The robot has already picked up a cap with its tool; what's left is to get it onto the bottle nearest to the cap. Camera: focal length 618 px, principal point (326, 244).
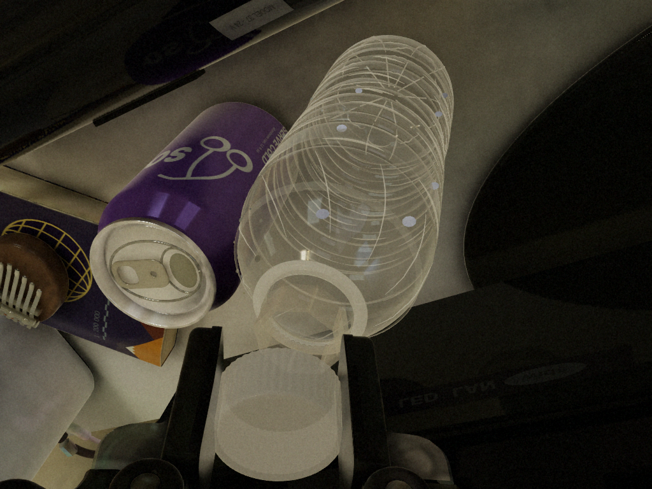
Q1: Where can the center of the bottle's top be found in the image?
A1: (298, 341)
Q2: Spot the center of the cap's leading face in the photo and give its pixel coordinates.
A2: (279, 394)
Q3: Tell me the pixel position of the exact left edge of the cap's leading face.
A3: (217, 381)
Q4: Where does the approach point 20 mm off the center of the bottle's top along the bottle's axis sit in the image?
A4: (276, 400)
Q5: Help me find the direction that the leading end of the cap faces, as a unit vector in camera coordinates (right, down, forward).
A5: [-0.02, -0.54, 0.84]
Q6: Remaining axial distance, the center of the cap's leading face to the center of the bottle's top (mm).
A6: 18.2 mm
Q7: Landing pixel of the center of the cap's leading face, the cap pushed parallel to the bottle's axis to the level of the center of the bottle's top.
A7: (299, 341)
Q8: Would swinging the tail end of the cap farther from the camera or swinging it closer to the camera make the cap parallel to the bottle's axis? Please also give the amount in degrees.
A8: farther, 4°
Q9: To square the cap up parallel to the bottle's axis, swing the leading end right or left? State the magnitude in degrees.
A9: right, 12°
